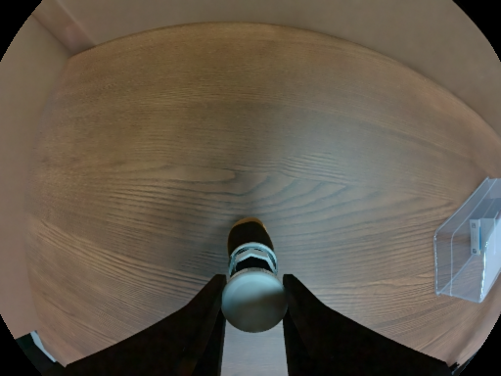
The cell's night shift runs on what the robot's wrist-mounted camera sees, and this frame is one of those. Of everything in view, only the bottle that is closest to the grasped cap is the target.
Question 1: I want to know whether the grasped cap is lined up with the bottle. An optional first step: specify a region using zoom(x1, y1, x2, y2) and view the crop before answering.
zoom(200, 240, 310, 350)
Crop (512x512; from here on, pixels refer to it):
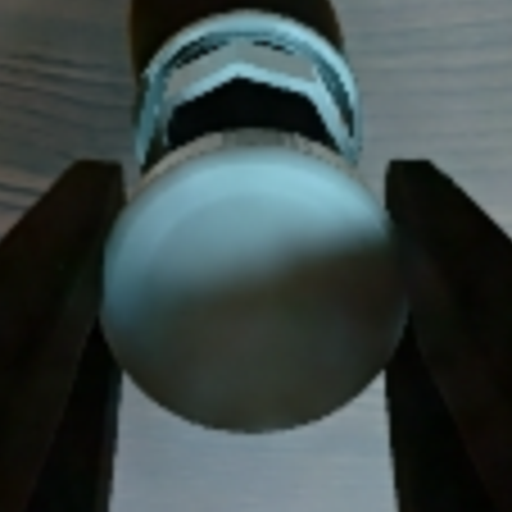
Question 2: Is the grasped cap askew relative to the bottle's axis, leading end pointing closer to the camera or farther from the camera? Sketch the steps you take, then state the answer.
If it were straight, the grasped cap would be seen about 27° from end-on
It's seen about 13° from end-on
Its tail end leans 27 - 13 = 14° closer to the camera, so its leading end points farther from the camera
Answer: Farther
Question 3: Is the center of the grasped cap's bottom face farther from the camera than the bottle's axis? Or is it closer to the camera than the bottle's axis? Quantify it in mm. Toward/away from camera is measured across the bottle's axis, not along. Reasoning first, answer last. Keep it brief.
Leading end at (252, 261), bottle at (248, 164)
Gap along the axis ≈ 8.1 mm
Pushed straight on, it lands at (251, 231)
Its miss has a component of 66.6 px farther from the camera
Scale that way ≈ 7.84 px/mm
Offset = 66.6 / 7.84 = 8.5 mm
Answer: Farther, 8.5 mm
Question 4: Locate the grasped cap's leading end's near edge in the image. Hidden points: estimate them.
(249, 127)
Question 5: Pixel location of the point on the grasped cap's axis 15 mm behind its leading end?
(253, 296)
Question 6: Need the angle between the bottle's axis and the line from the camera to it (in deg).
20°
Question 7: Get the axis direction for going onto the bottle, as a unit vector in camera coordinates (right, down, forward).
[0.01, 0.09, 1.00]
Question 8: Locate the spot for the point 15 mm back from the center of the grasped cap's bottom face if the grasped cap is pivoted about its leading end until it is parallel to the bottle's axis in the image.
(254, 330)
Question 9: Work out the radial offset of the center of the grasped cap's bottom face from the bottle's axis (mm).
8.5 mm
